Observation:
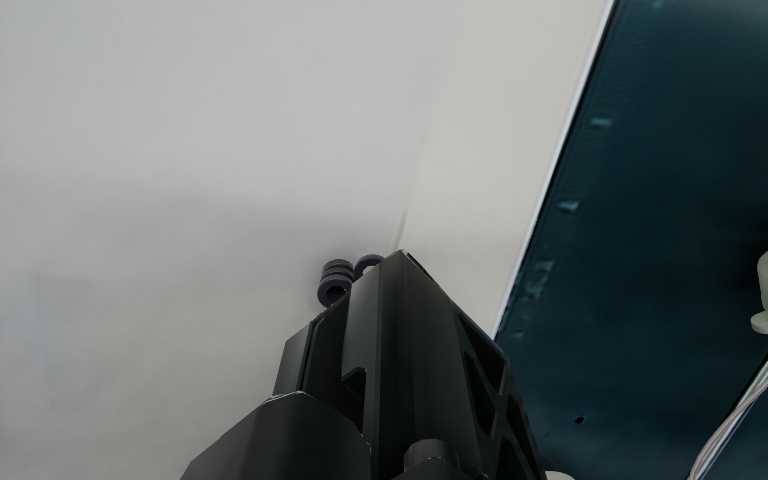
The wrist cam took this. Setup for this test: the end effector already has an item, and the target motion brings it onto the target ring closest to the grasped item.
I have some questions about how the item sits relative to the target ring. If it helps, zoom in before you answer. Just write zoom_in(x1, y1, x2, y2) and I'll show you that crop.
zoom_in(280, 160, 450, 330)
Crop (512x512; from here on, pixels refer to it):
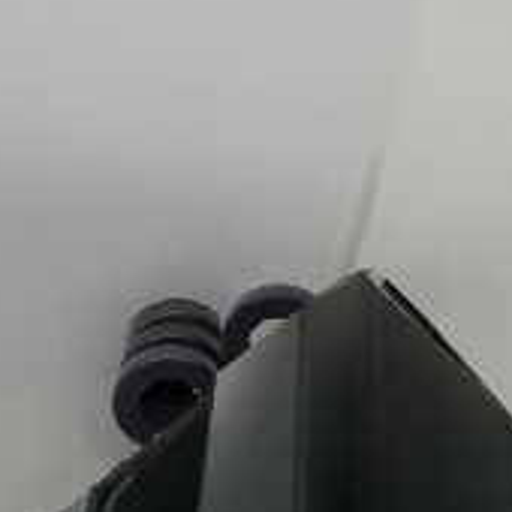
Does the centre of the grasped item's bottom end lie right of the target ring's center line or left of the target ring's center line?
Right
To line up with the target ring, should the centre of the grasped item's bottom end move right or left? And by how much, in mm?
9.4 mm left
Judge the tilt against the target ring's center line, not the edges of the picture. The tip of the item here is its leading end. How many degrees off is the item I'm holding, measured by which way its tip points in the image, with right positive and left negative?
5°
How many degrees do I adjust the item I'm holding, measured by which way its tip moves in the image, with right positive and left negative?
-5°
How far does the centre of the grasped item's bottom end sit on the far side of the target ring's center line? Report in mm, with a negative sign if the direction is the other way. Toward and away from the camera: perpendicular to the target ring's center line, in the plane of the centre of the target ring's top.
-7.1
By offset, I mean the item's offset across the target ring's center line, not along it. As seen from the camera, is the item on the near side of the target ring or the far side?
near
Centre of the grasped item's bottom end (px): (279, 334)
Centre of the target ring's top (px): (169, 406)
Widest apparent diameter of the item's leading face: 119 px
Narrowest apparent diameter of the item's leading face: 104 px
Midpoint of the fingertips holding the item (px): (297, 351)
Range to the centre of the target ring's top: 12.9 cm
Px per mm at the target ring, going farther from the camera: 10.2
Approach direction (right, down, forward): [-0.10, -0.45, 0.89]
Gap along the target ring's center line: 2.1 mm
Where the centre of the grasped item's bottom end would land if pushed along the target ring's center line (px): (277, 321)
